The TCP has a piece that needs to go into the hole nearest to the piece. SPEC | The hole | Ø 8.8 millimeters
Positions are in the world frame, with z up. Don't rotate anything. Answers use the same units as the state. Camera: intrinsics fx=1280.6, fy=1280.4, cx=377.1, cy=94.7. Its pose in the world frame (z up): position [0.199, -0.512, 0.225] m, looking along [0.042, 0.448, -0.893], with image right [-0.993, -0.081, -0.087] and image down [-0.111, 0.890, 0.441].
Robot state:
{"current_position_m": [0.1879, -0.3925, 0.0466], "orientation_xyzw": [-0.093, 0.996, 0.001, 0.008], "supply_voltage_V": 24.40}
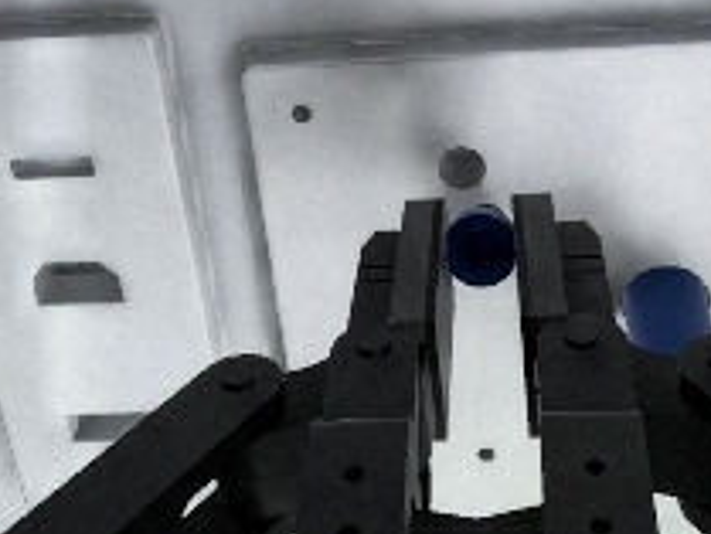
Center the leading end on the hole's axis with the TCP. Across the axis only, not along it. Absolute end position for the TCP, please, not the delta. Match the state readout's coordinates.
[0.1936, -0.4006, 0.0466]
